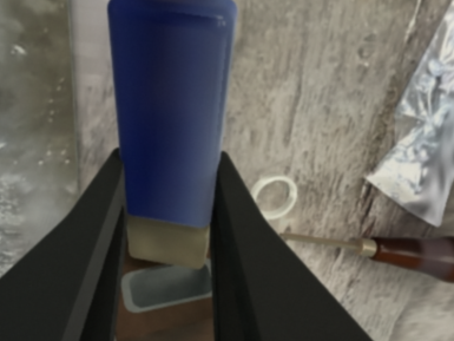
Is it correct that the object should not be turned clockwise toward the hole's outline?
Yes
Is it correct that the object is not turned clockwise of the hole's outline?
No
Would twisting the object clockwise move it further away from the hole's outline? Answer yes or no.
Yes
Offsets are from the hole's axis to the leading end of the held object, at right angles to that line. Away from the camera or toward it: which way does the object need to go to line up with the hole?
toward
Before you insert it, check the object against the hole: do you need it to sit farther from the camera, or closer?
Closer
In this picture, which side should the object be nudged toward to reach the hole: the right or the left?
It should be nudged toward the right.
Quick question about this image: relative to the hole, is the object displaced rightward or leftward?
It's displaced leftward.
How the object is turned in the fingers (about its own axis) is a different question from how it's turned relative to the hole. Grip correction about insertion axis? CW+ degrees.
-10°
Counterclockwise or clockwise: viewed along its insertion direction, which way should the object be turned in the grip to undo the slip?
It should be turned counterclockwise in the grip.
